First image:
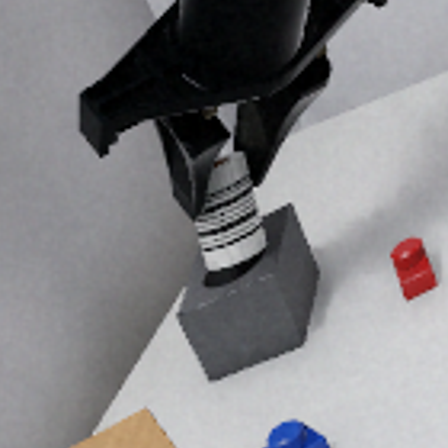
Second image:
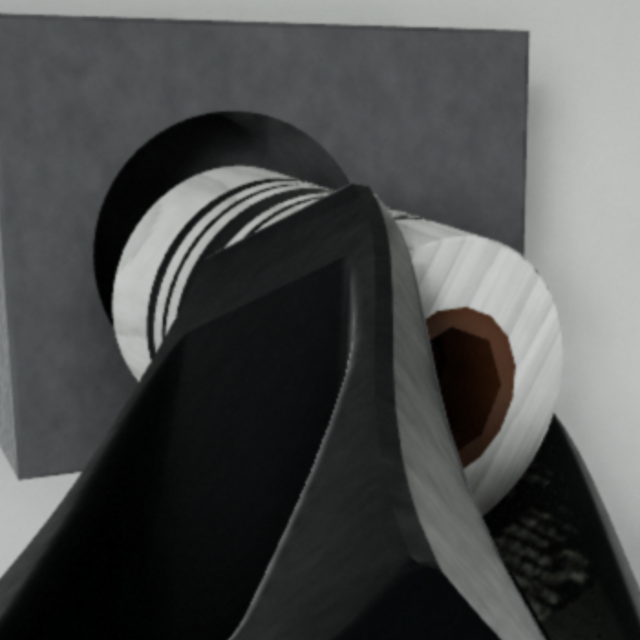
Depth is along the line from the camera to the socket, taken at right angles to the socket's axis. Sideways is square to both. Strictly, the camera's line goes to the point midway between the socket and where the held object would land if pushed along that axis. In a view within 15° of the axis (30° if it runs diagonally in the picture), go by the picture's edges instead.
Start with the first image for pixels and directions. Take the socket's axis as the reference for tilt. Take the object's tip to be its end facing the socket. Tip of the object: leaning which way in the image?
Left
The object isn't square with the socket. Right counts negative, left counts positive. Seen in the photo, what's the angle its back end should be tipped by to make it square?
9°
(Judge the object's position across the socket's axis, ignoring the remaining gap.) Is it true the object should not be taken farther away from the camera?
No
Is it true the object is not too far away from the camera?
Yes
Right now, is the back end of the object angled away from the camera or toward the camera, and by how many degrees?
Away from the camera, 9 degrees
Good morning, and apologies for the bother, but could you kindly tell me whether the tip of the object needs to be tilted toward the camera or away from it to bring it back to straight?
Away
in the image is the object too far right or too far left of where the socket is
too far right
